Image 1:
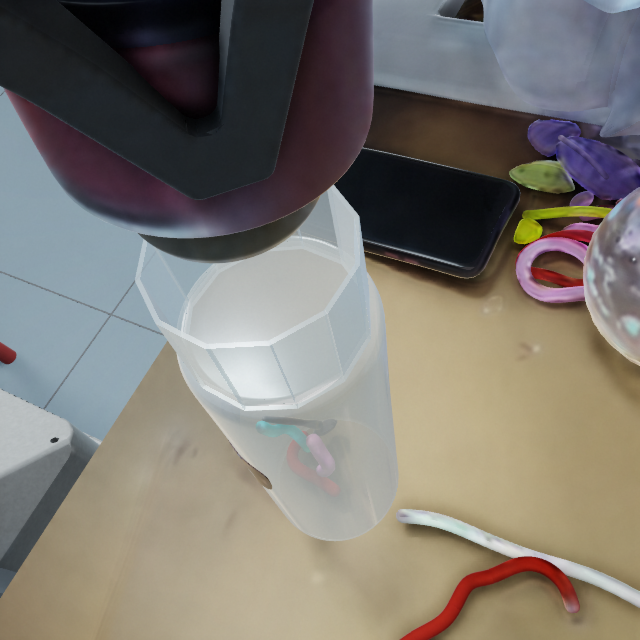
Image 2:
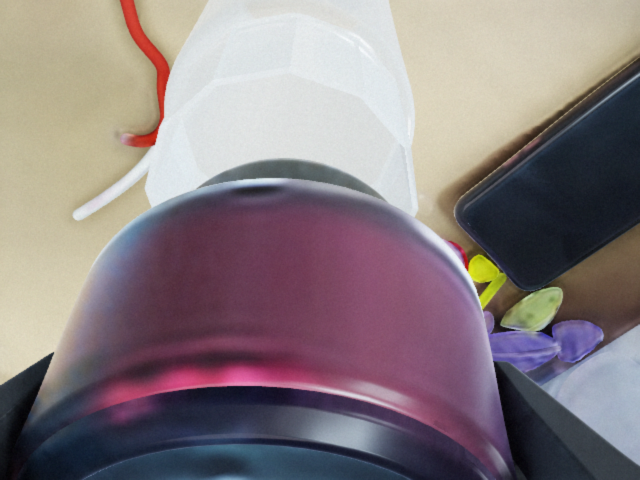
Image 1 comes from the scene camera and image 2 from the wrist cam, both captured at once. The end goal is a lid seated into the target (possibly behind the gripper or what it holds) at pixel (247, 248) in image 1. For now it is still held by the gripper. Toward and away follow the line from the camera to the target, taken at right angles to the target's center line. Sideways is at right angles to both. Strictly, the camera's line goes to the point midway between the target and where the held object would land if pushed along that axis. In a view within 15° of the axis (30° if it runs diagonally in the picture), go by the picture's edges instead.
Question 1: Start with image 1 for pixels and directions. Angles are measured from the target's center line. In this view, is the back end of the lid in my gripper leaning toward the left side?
No

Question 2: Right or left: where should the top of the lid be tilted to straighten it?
left

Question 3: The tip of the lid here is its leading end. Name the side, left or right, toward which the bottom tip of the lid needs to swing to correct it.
right

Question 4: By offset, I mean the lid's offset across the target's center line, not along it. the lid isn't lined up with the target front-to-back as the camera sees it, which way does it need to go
forward, toward the camera
